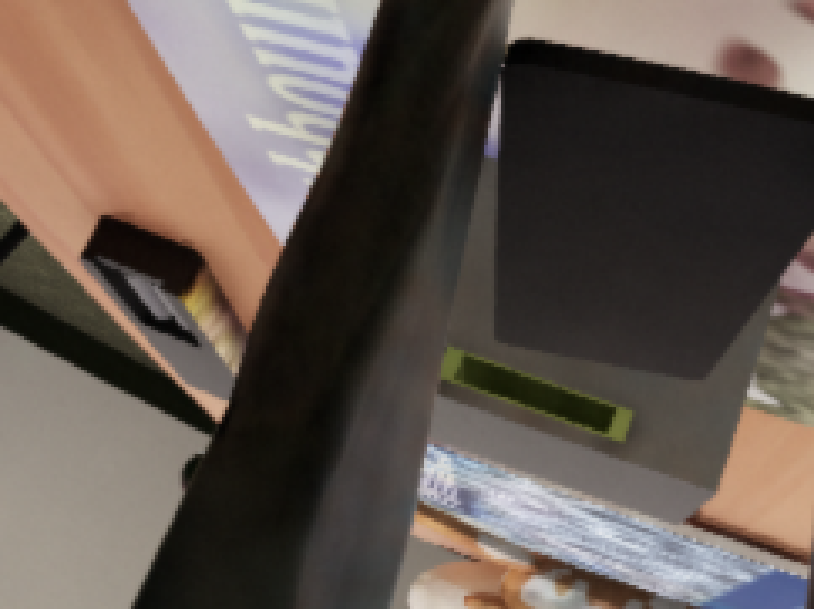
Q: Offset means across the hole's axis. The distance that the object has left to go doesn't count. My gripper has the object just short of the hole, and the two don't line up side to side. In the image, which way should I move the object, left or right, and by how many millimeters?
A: Left, 5 mm
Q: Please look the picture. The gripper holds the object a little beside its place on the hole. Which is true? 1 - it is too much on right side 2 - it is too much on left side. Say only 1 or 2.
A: 1
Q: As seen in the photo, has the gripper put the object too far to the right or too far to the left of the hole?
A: It has put it too far to the right.
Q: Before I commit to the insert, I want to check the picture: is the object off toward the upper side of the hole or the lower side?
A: It's off toward the lower side in the picture.
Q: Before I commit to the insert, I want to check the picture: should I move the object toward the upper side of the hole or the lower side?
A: Move it toward the upper side in the picture.
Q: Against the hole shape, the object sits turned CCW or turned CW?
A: CCW
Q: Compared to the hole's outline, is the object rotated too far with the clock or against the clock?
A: against
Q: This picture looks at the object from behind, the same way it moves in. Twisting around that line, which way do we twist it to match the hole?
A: Clockwise.
